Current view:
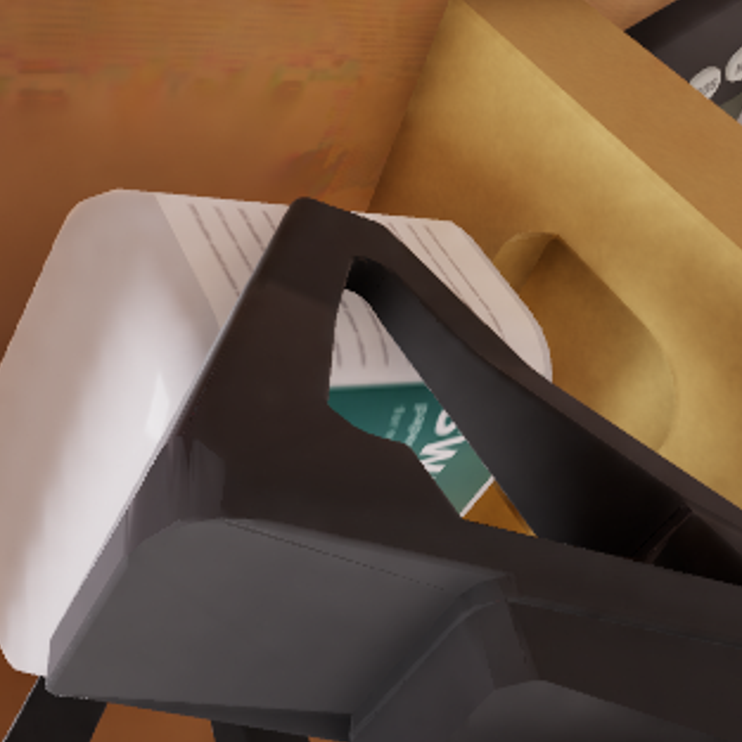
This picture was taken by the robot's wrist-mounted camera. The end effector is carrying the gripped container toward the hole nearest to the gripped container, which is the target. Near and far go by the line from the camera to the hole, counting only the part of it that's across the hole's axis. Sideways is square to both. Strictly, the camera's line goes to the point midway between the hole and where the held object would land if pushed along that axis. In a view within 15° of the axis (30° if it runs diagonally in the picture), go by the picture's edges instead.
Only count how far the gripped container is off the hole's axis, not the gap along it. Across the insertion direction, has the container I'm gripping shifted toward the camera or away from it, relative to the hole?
It has shifted away from the camera.
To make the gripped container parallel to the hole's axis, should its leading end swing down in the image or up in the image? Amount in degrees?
9° up
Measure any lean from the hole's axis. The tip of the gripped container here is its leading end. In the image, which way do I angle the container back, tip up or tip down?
Tip up
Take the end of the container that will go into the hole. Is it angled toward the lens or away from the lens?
Away from the lens
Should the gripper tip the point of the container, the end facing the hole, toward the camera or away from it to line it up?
Toward the camera
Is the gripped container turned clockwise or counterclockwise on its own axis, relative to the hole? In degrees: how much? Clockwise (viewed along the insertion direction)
1° clockwise
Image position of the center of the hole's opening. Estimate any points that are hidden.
(525,418)
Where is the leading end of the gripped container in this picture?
(399,411)
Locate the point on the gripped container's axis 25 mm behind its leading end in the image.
(278,420)
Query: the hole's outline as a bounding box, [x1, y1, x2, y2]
[417, 232, 675, 594]
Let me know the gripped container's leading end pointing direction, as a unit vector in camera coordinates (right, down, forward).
[0.77, 0.09, 0.63]
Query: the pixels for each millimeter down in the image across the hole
6.1
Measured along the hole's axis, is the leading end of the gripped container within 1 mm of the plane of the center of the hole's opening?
no
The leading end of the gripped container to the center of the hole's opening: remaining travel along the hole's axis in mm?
20.5 mm
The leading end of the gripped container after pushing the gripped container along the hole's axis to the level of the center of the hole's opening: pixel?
(490,383)
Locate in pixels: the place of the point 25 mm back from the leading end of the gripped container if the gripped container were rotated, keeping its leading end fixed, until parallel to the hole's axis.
(270,450)
